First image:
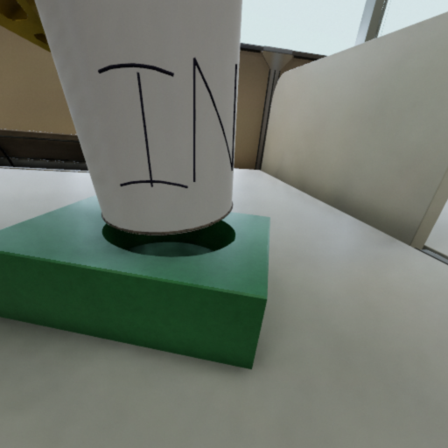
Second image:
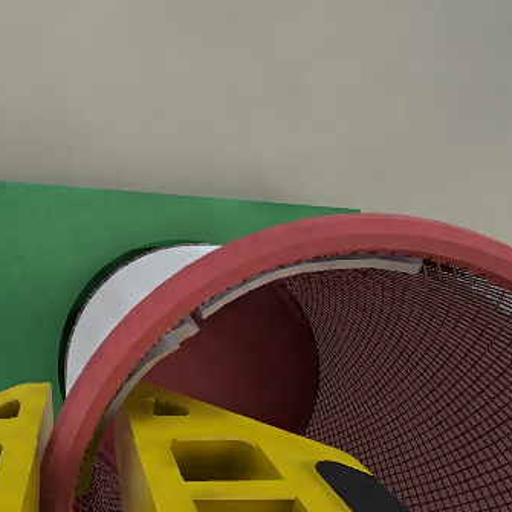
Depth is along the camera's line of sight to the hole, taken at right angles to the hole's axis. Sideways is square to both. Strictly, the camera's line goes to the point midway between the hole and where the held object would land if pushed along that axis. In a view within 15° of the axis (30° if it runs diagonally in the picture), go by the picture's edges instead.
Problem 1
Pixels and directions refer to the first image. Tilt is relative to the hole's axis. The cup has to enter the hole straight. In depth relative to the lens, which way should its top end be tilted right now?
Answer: Away from the lens
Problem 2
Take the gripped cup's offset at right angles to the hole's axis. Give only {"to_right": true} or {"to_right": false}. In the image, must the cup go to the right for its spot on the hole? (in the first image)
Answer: {"to_right": true}
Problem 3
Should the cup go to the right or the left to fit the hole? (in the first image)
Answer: It should go to the right.
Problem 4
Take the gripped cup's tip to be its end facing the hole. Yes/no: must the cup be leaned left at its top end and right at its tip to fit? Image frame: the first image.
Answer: no
